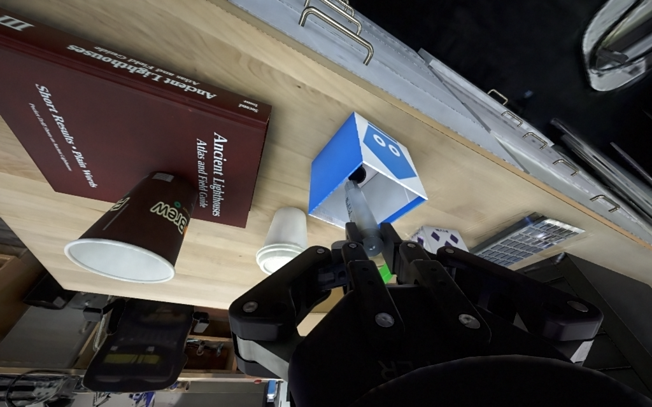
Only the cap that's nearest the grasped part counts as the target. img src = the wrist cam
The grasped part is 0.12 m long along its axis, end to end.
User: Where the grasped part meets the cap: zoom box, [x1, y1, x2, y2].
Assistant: [310, 120, 410, 220]
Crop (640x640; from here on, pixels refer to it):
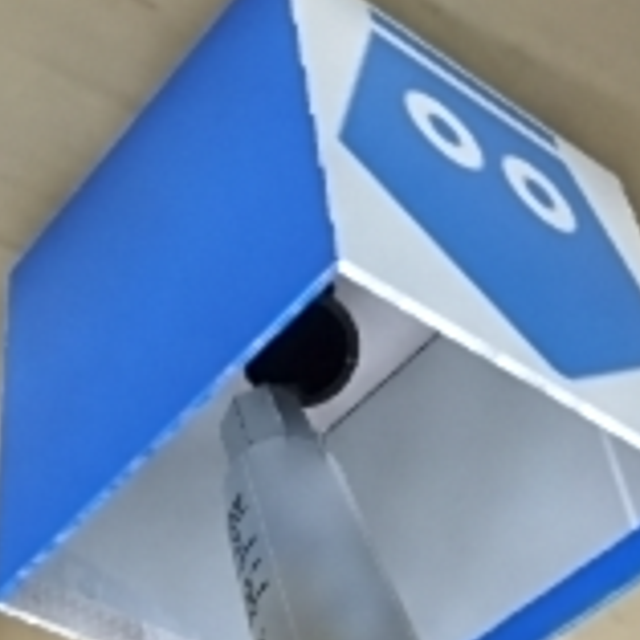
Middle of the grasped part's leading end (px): [263, 426]
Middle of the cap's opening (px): [300, 348]
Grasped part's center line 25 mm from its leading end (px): [281, 476]
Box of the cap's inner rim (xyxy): [251, 300, 348, 397]
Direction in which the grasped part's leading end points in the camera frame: [-0.02, -0.40, 0.91]
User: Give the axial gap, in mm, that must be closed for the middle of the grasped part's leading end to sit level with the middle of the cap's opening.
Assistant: Hard to tell from nearly end-on: probably 0 to 14 mm. A look from the side would help.
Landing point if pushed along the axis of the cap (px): [261, 424]
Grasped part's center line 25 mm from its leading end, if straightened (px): [276, 441]
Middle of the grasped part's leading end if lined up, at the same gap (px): [303, 349]
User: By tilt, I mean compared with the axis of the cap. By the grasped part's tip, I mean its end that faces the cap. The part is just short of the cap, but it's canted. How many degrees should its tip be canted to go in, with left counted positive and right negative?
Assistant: -2°
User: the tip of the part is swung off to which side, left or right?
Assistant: left
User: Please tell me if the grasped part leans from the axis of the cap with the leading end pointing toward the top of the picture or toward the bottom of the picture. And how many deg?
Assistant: 14° up
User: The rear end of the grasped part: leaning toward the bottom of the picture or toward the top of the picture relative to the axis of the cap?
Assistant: Down
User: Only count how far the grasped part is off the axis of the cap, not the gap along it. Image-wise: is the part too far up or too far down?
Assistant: Too far down
